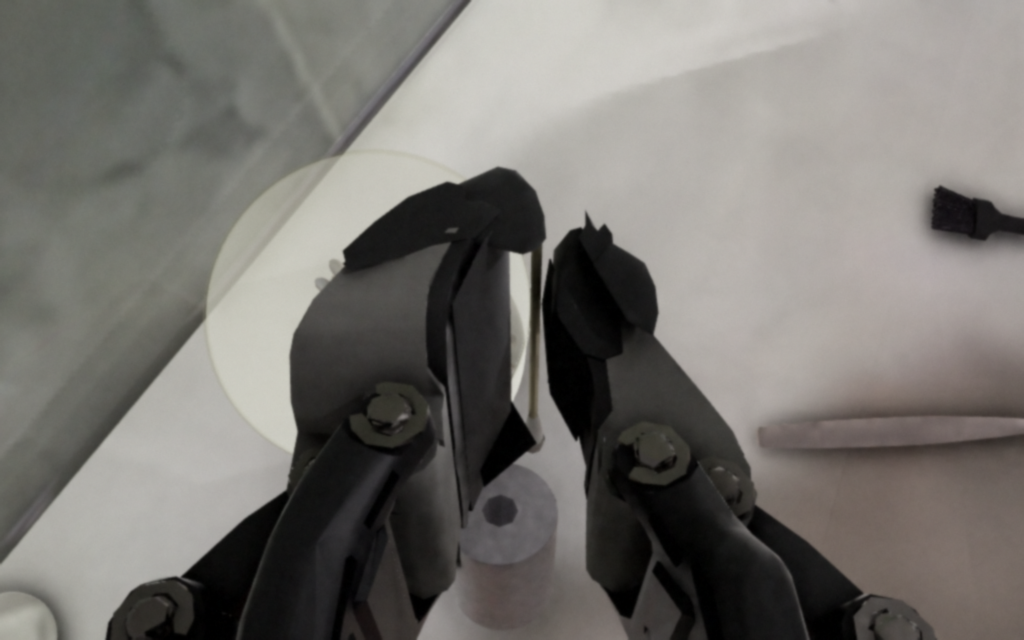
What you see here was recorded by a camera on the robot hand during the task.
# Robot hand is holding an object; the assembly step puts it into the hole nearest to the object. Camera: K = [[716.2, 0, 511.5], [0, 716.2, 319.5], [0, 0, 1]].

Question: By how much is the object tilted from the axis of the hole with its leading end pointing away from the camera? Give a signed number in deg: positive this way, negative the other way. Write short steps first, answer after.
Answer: If it were straight, the object would be seen about 35° from end-on
It's seen about 36° from end-on
Its back end leans 36 - 35 = 1° away from the camera, so its leading end points towards the camera
Answer: -1
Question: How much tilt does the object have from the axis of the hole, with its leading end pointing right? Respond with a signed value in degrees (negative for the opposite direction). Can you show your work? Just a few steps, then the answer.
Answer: Leading end at [532, 449]
50 mm back along its center line: [536, 294]
If it were straight, that would be at [535, 296]
The difference has a component of 0.7 px right
At about 5.25 px/mm, that's 0.7 / 5.25 = 0.1 mm
Its back end leans asin(0.1 / 50) = 0° that way
Answer: 0
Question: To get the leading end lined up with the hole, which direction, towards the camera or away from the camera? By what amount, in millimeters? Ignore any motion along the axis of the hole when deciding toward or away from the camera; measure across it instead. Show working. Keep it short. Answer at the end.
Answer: Leading end at [532, 449], hole at [500, 510]
Gap along the axis ≈ 11.8 mm
Pushed straight in, it lands at [531, 476]
Its miss has a component of 33.9 px away from the camera
Scale that way ≈ 3.56 px/mm
Offset = 33.9 / 3.56 = 9.5 mm
Answer: Towards, 9.5 mm
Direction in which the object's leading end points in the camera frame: [0.01, 0.72, 0.70]
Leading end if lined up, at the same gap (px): [498, 483]
